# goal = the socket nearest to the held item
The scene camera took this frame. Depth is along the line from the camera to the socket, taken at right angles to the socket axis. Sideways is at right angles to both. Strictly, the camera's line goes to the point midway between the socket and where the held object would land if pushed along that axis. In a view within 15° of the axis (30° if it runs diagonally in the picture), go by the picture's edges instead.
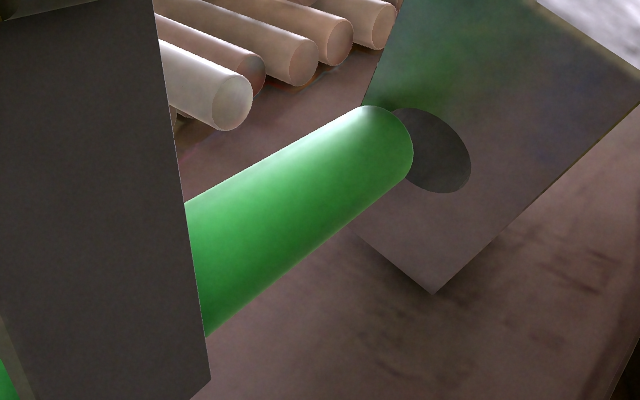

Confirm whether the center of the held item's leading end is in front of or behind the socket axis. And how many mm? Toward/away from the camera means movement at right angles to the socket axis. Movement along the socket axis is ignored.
behind, 7.2 mm

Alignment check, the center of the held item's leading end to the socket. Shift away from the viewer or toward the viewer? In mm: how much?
toward, 7.2 mm

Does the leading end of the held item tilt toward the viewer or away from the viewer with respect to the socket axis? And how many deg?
away, 16 deg

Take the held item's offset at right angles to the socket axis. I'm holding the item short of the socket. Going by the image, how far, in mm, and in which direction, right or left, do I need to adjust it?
10.1 mm, right

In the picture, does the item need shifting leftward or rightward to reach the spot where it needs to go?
It needs shifting rightward.
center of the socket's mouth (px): (423, 152)
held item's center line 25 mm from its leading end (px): (322, 182)
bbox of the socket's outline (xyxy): [380, 108, 470, 193]
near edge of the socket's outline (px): (450, 126)
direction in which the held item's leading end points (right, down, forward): [0.58, -0.41, 0.70]
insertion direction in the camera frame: [0.61, -0.62, 0.49]
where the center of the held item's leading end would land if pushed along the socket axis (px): (383, 138)
